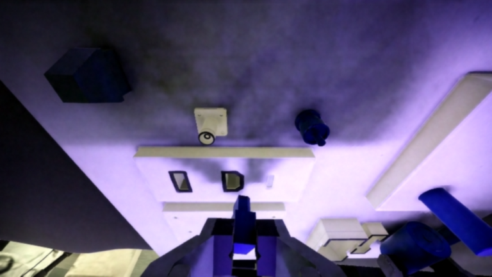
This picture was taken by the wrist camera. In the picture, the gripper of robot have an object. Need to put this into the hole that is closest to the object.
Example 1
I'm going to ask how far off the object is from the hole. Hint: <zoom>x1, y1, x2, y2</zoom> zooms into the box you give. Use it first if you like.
<zoom>170, 140, 300, 270</zoom>
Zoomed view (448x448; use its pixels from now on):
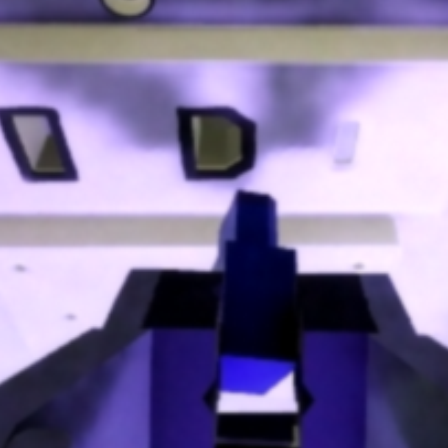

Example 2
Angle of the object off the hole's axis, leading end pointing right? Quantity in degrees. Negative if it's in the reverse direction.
+0.9

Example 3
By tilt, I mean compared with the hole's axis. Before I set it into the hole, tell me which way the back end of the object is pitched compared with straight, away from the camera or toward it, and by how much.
Away from the camera by 5.6°

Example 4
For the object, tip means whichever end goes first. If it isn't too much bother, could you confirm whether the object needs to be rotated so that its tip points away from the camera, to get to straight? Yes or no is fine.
Yes

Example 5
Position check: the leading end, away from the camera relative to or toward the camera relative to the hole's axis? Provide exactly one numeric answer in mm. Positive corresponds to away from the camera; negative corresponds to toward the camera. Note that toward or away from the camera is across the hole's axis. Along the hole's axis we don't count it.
+4.4

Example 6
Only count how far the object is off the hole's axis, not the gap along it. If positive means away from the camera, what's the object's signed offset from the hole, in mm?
+4.4 mm

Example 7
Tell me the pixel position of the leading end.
(248, 212)

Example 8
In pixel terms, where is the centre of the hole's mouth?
(217, 145)

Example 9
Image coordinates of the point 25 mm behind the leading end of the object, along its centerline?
(243, 363)

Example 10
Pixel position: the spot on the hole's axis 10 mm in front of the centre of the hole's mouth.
(214, 188)

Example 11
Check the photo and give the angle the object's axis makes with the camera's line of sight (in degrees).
64.3°

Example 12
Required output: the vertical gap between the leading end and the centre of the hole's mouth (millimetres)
12.4 mm

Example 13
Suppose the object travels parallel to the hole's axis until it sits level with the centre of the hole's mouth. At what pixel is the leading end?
(248, 159)

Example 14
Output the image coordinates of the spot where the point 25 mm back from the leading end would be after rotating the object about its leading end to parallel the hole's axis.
(246, 358)
